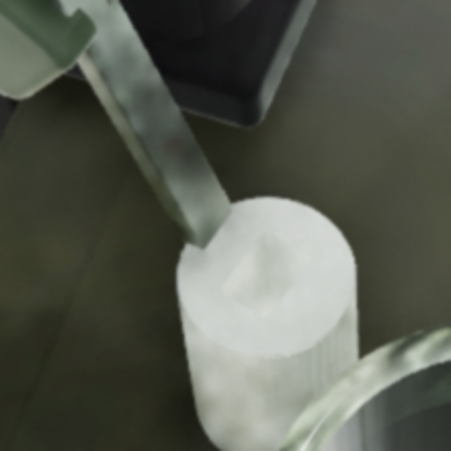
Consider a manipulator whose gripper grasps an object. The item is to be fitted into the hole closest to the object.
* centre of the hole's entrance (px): (265, 274)
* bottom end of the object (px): (208, 226)
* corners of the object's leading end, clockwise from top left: (212, 200), (235, 209), (204, 252), (181, 242)
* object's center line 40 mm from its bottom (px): (103, 42)
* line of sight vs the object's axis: 41°
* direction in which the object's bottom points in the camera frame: [0.33, 0.68, 0.66]
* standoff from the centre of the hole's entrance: 3.6 mm
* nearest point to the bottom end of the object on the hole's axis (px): (264, 261)
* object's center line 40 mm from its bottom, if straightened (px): (187, 59)
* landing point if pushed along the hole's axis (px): (210, 239)

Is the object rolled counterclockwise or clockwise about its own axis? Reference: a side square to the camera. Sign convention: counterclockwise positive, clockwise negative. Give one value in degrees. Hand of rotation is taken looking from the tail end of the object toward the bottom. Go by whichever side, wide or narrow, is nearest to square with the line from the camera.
30

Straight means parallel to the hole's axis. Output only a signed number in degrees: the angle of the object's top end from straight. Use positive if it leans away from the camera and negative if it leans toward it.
8

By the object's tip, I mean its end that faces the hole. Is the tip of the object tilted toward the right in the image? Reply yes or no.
yes

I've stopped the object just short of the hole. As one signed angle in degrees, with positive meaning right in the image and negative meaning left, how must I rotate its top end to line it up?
15°

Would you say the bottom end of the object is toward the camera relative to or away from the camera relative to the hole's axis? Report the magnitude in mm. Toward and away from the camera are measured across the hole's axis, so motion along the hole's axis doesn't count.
away, 6.4 mm

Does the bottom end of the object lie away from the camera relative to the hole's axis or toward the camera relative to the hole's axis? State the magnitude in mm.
away, 6.4 mm
